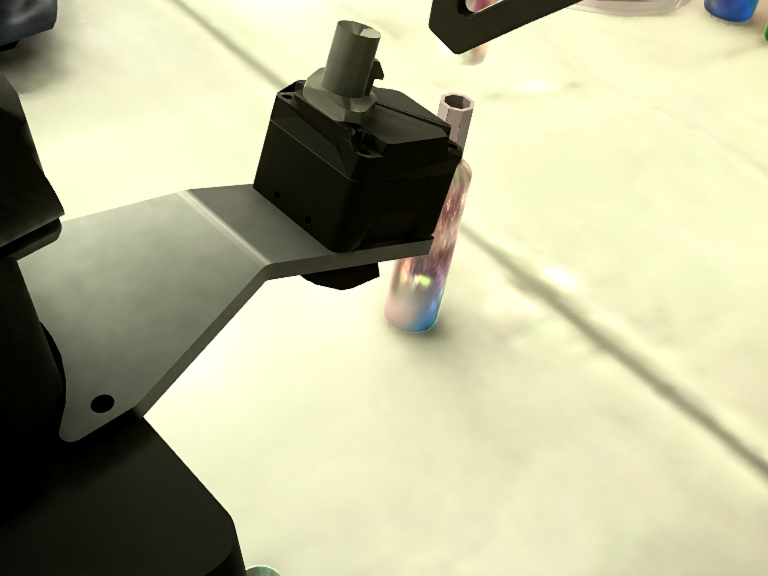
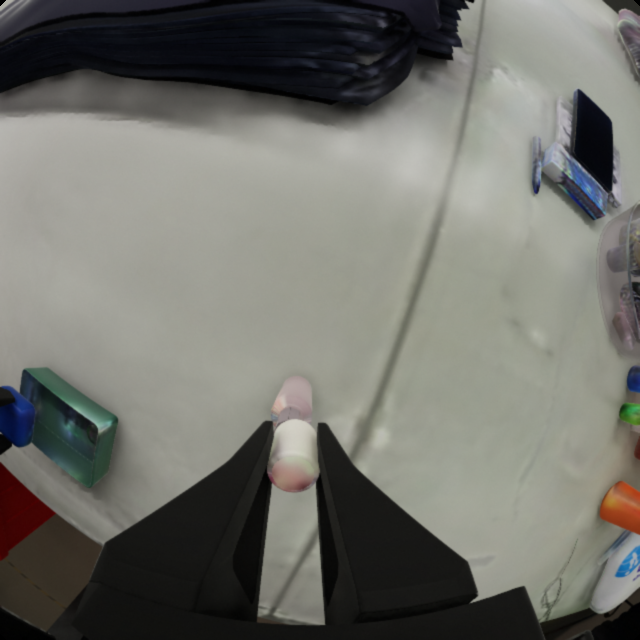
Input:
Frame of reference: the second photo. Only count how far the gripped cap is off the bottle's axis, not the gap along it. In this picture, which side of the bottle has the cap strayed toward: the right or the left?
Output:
It has strayed toward the right.

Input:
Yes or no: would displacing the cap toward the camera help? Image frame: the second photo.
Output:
No

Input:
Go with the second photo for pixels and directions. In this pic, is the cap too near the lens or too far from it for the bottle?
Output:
Too near

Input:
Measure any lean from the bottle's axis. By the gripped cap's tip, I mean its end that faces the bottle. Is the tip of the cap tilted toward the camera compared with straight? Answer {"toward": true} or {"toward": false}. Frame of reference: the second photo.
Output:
{"toward": true}

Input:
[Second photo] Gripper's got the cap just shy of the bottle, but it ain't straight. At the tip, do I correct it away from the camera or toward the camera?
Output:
Away

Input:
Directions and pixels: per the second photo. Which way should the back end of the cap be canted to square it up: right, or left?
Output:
It should be canted left.
